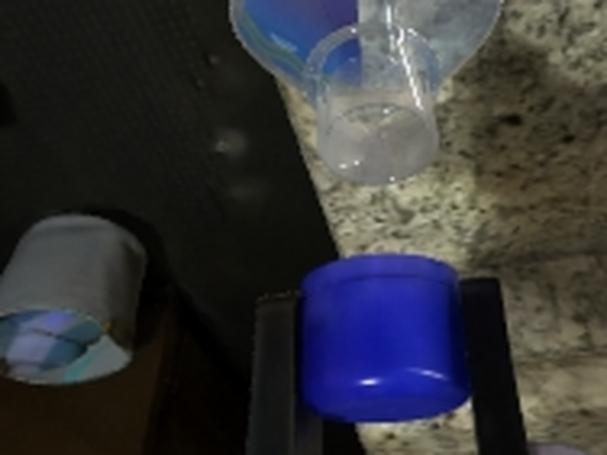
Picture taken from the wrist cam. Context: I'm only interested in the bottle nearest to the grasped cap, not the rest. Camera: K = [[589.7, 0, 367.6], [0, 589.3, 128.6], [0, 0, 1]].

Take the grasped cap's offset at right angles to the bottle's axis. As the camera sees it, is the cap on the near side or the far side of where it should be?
the far side

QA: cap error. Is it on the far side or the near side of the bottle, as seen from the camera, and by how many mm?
Far side, 14.0 mm

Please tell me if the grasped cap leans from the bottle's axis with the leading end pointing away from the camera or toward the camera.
toward

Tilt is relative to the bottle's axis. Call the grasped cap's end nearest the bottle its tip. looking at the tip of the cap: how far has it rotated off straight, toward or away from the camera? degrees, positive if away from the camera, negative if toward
-11.7°

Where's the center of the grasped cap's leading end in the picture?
x=380, y=284

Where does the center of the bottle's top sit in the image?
x=378, y=145

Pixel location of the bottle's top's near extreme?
x=374, y=97

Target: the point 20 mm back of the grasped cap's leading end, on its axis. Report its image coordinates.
x=386, y=396

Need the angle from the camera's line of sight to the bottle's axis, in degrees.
44.5°

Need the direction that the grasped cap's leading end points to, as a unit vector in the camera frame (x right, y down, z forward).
[-0.04, -0.81, 0.58]

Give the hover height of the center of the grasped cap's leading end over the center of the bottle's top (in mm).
24.0 mm

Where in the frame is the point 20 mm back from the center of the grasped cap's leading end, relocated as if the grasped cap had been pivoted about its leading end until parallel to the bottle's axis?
x=387, y=388

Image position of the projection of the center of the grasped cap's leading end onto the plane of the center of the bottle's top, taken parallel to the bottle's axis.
x=373, y=190

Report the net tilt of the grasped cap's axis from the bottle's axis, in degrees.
11.8°
